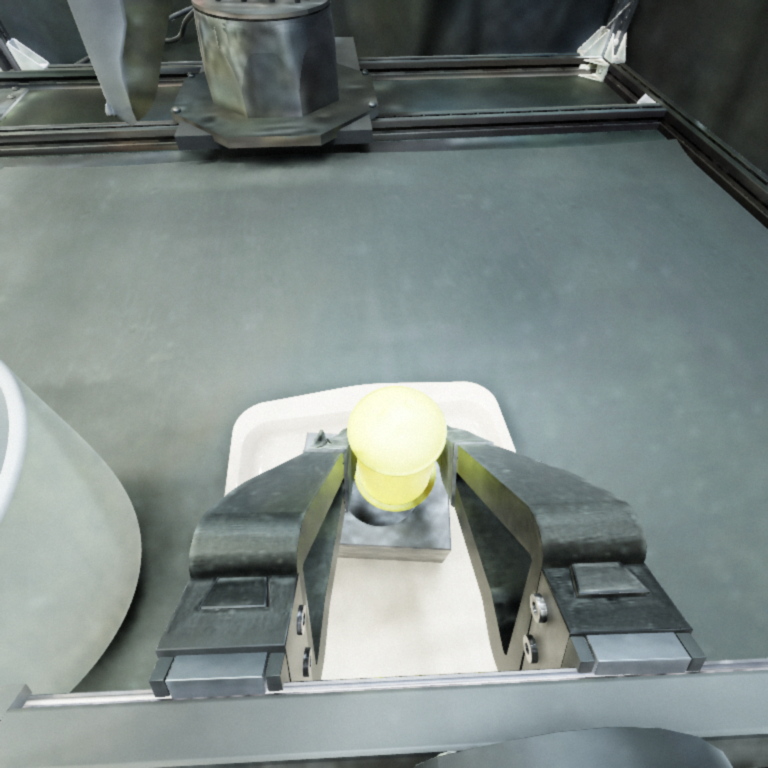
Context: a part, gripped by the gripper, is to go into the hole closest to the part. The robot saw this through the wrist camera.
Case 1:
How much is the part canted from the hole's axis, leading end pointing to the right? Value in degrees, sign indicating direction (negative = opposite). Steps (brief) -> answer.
Leading end at [394, 470]
30 mm back along its center line: [396, 441]
If it were straight, that would be at [398, 438]
The difference has a component of 1.6 px to the left
At about 2.8 px/mm, that's 1.6 / 2.8 = 0.6 mm
Its back end leans asin(0.6 / 30) = 1° that way, so its leading end points to the right
Final answer: 1
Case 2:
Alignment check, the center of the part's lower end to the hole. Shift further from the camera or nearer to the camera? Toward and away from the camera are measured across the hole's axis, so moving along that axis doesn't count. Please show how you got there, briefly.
Leading end at [394, 470], hole at [380, 486]
Gap along the axis ≈ 14.2 mm
Pushed straight in, it lands at [393, 482]
Its miss has a component of 4.1 px further from the camera
Scale that way ≈ 2.15 px/mm
Offset = 4.1 / 2.15 = 1.9 mm
Final answer: nearer
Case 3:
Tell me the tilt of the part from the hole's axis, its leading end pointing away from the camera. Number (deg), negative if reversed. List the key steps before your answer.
If it were straight, the part would be seen about 22° from end-on
It's seen about 20° from end-on
Its back end leans 22 - 20 = 2° nearer to the camera, so its leading end points further from the camera
Final answer: 2
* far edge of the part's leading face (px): [396, 433]
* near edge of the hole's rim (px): [377, 526]
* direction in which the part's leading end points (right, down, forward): [0.00, 0.53, 0.85]
